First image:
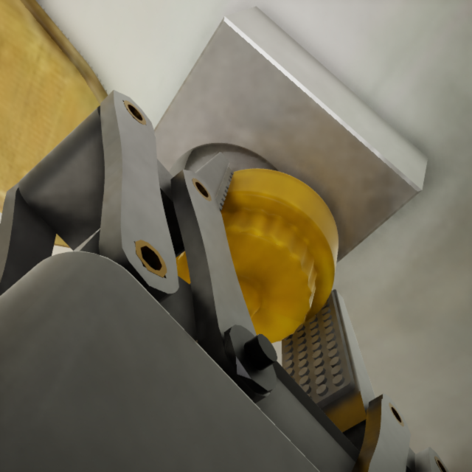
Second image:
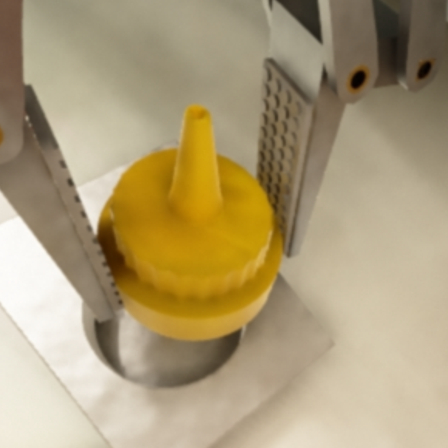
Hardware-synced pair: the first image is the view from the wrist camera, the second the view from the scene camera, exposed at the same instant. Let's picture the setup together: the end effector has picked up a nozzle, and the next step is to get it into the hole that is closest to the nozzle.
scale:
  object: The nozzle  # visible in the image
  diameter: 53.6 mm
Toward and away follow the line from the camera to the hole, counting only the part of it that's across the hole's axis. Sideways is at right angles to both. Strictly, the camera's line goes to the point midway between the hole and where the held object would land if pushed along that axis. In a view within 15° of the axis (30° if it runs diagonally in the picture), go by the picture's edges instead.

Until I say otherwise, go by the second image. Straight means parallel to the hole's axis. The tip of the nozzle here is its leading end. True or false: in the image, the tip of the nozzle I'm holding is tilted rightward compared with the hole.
False
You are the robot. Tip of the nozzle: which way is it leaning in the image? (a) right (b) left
b
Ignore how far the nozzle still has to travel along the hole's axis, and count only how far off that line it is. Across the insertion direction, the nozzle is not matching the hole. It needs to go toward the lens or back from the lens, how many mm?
Toward the lens, 11.9 mm.
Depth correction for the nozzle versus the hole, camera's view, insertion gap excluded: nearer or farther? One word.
nearer
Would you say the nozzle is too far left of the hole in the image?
No
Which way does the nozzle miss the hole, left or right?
right
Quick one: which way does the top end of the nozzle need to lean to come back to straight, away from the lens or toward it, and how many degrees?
Toward the lens, 8°
